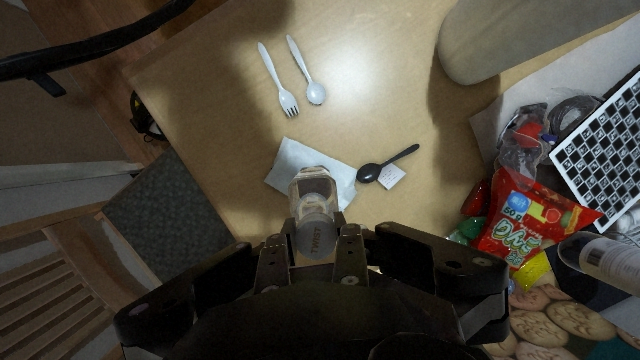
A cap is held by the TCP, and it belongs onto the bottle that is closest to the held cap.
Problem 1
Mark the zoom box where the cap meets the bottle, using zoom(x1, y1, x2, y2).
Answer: zoom(260, 180, 360, 280)
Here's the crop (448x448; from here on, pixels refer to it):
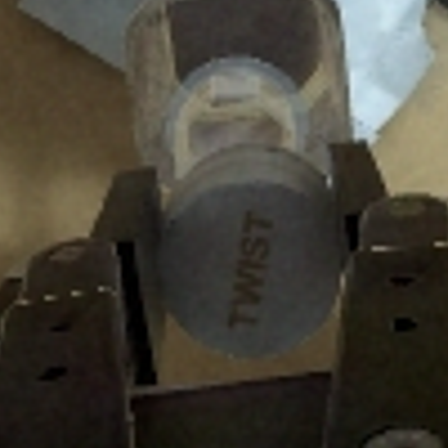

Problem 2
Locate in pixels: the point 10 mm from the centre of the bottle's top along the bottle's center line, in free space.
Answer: (233, 169)

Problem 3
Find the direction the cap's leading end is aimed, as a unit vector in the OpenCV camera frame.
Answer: [-0.01, -0.07, 1.00]

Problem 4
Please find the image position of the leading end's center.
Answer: (252, 229)

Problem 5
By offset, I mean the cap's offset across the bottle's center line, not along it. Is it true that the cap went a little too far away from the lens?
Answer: Yes

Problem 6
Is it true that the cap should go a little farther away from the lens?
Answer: No

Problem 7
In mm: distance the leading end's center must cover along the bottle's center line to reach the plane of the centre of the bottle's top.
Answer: Can't tell exactly from this far: roughly 14 to 35 mm. A closer look would settle it.

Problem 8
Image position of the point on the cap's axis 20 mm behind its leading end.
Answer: (252, 268)

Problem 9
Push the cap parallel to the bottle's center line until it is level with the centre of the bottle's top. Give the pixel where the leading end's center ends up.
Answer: (252, 179)

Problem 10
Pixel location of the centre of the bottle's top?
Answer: (234, 153)
